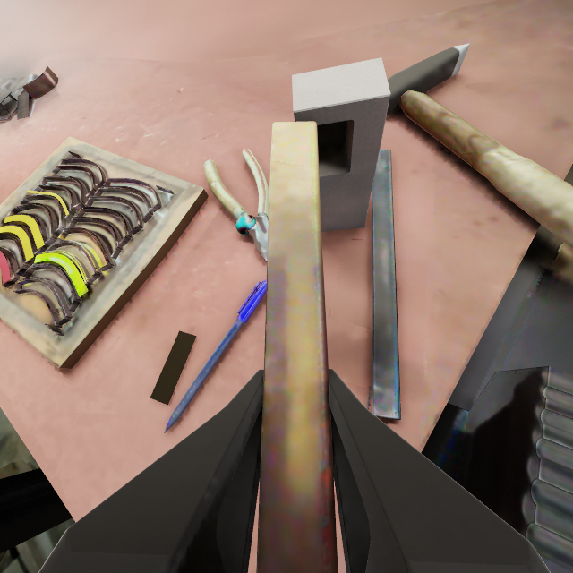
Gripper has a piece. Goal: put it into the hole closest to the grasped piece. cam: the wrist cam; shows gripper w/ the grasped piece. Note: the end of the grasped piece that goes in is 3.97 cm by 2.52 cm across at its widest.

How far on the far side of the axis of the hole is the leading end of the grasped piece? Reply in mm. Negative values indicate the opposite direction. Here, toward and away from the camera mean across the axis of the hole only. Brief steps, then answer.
Leading end at [294, 150], hole at [331, 152]
Gap along the axis ≈ 10.1 mm
Pushed straight in, it lands at [294, 138]
Its miss has a component of 19.0 px nearer to the camera
Scale that way ≈ 1.32 px/mm
Offset = 19.0 / 1.32 = 14.4 mm
Final answer: -14.4
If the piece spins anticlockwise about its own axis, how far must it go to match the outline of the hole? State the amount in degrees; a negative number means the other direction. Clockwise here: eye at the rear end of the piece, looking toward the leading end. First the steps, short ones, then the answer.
Across its leading end, its midline runs from [274, 150] to [314, 149]
Matched to the hole, that would run from [274, 152] to [314, 147]
So it's rolled about 8° clockwise
Final answer: 8
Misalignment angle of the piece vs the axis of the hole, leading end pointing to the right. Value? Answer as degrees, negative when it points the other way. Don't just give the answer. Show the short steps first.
Leading end at [294, 150]
50 mm back along its center line: [294, 218]
If it were straight, that would be at [296, 216]
The difference has a component of 2.3 px to the left
At about 1.8 px/mm, that's 2.3 / 1.8 = 1.3 mm
Its rear end leans asin(1.3 / 50) = 1° that way, so its leading end points to the right
Final answer: 1
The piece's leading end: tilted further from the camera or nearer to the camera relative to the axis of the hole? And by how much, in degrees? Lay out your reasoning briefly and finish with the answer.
If it were straight, the piece would be seen about 41° from end-on
It's seen about 42° from end-on
Its rear end leans 42 - 41 = 1° further from the camera, so its leading end points nearer to the camera
Final answer: nearer, 1°
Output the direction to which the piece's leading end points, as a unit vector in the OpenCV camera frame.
[0.01, -0.94, 0.35]
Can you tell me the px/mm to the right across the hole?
1.5
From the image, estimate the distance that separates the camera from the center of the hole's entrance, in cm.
20.0 cm
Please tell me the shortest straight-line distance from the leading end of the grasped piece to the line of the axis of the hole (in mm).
27.6 mm
